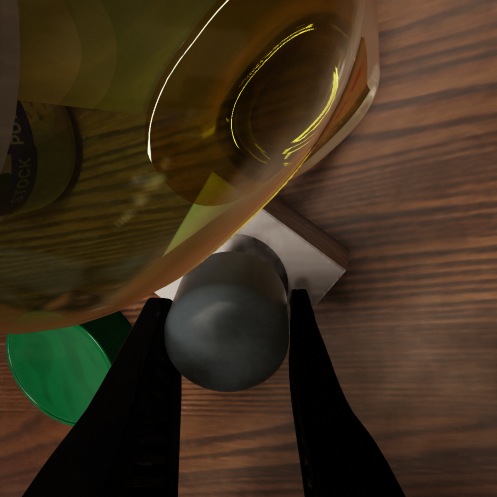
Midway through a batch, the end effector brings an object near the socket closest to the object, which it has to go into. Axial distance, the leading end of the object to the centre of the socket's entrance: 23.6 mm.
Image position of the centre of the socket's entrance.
(239, 281)
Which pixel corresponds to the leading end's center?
(231, 301)
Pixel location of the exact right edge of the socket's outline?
(288, 287)
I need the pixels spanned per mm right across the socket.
2.6
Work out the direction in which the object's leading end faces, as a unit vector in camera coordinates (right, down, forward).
[0.04, -0.38, 0.93]
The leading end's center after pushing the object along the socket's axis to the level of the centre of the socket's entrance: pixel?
(253, 274)
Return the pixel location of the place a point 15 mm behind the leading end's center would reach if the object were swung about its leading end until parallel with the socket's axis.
(213, 324)
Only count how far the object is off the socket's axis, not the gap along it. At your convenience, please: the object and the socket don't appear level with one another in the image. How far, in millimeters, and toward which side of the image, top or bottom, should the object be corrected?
Toward the bottom, 4 mm
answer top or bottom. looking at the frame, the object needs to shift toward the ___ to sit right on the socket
bottom
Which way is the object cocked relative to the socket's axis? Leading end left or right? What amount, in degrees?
15° left
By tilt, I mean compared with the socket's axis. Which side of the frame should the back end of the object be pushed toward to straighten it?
Left
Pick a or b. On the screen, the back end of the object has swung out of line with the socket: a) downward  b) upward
a
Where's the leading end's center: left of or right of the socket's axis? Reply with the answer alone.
Right
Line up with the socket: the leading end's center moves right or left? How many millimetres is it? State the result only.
5 mm left
